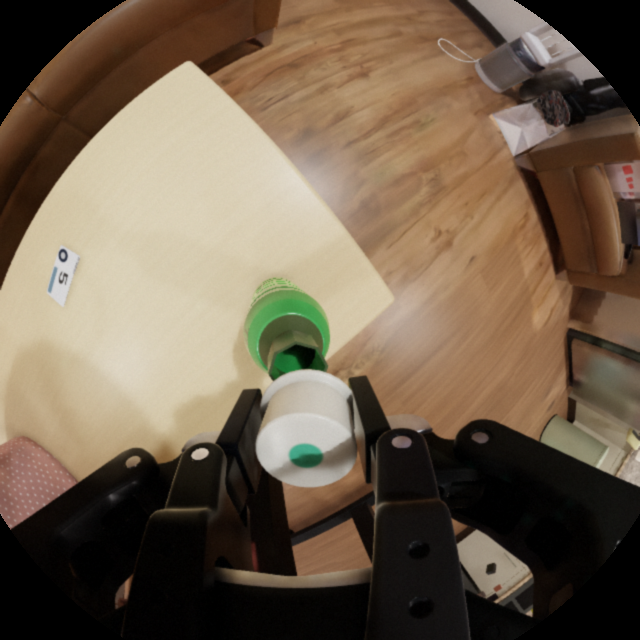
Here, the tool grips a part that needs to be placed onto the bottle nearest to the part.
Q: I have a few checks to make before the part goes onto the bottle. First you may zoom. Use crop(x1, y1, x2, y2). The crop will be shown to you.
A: crop(240, 330, 410, 500)
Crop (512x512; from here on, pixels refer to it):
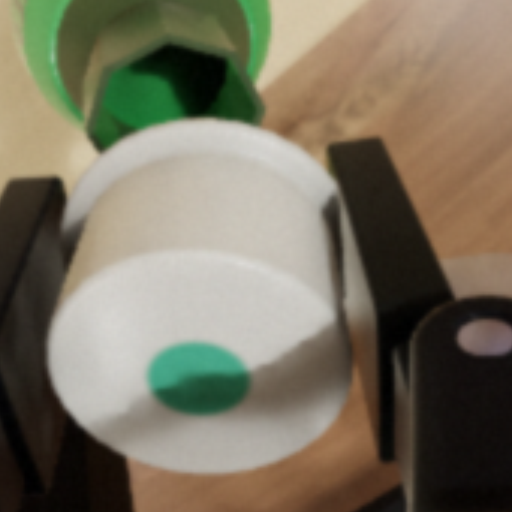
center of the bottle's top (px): (176, 121)
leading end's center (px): (208, 250)
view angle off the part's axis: 34°
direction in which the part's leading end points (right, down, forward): [0.01, -0.22, 0.98]
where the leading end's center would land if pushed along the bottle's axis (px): (173, 134)
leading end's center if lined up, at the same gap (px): (213, 234)

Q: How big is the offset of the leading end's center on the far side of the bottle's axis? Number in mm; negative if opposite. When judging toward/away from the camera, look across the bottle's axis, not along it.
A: 2.1

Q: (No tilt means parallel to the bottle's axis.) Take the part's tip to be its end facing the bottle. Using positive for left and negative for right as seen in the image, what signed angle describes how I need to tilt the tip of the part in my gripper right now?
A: 12°

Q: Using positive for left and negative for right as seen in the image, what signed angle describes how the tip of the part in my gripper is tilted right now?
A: -12°

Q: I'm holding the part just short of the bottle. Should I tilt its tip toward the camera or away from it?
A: Toward the camera.
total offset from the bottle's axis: 2.4 mm
